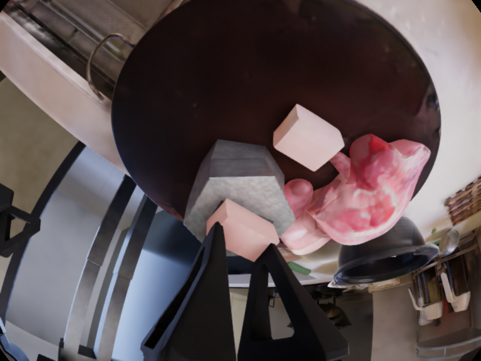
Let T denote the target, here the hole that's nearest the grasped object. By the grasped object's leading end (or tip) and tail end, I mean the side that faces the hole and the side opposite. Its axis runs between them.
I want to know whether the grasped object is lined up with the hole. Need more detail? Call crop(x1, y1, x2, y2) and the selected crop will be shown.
crop(180, 160, 300, 280)
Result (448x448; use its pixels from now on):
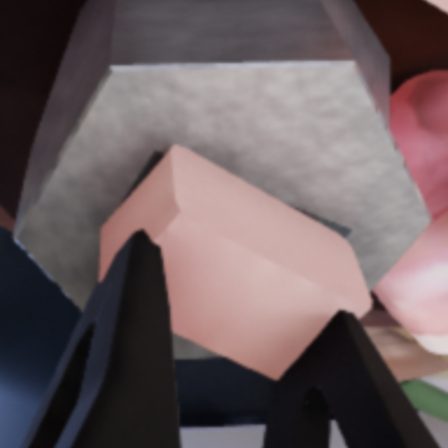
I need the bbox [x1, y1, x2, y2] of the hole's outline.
[99, 143, 353, 308]
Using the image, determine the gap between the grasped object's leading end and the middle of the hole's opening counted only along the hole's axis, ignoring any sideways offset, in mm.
2
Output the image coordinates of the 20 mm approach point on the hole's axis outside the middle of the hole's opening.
(242, 314)
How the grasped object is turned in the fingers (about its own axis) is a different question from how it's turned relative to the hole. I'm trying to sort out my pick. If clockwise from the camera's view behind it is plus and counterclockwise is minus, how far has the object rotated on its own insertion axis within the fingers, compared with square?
10°
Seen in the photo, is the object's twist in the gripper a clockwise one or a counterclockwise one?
It's a clockwise twist.
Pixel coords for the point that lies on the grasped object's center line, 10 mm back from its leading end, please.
(235, 269)
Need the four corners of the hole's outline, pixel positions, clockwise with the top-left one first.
(159, 143), (353, 230), (287, 308), (99, 235)
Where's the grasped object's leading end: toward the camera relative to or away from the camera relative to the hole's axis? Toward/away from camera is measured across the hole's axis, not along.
toward
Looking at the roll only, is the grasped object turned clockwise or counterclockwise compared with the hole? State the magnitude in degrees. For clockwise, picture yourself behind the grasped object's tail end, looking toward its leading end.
8° clockwise
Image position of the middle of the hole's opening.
(229, 234)
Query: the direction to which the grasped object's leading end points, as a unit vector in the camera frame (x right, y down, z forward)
[-0.11, -0.46, 0.88]
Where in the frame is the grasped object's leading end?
(228, 230)
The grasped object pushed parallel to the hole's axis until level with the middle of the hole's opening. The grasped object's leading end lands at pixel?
(227, 223)
